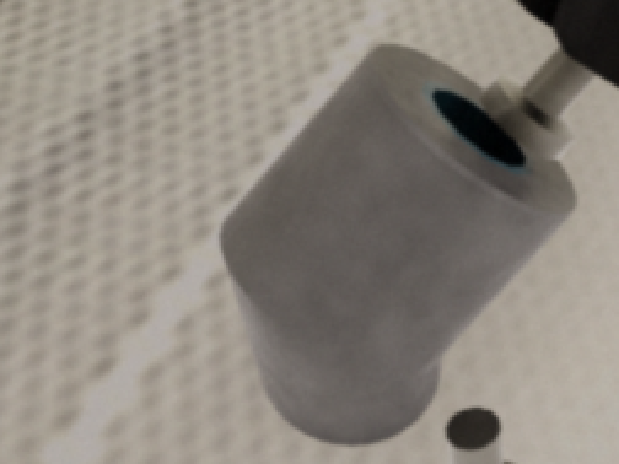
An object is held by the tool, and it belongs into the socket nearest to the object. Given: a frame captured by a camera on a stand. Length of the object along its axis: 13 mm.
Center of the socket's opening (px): (480, 128)
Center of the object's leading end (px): (520, 126)
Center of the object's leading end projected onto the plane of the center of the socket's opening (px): (504, 143)
